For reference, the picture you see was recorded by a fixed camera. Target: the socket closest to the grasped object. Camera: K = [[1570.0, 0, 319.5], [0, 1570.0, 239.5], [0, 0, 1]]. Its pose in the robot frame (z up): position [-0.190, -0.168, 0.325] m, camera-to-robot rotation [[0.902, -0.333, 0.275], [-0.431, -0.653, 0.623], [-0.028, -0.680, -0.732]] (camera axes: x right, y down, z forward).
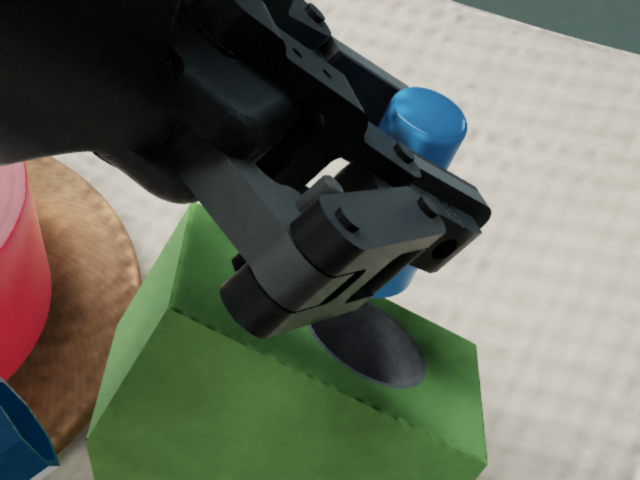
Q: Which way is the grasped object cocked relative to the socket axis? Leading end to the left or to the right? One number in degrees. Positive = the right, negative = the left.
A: +5.2
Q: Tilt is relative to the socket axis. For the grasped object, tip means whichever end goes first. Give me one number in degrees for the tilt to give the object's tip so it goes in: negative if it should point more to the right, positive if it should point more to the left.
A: +5.2°
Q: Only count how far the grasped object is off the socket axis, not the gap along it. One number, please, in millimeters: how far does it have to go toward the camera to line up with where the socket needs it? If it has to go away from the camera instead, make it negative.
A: +8.8 mm
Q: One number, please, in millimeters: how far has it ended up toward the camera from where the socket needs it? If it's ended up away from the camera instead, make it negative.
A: -8.8 mm
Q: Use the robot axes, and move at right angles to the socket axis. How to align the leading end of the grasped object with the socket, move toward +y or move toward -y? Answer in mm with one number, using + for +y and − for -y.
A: -15.4
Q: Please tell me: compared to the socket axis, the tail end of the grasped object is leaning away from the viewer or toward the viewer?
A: Toward
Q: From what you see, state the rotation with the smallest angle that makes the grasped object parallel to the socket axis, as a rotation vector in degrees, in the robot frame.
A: [-4, 14, 3]
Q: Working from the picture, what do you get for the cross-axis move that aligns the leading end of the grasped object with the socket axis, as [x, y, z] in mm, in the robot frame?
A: [1.4, -15.4, -1.0]
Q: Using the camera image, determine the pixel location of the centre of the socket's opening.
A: (364, 337)
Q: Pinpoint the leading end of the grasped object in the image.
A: (358, 254)
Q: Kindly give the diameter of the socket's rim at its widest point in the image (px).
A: 132
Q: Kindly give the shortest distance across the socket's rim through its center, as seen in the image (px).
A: 62
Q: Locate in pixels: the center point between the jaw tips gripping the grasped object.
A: (407, 172)
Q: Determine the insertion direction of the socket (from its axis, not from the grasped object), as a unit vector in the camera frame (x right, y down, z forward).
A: [-0.49, 0.75, 0.44]
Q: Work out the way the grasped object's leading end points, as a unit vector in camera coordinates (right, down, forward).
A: [-0.33, 0.69, 0.64]
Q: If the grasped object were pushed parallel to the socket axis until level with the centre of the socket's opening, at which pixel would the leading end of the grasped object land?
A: (332, 294)
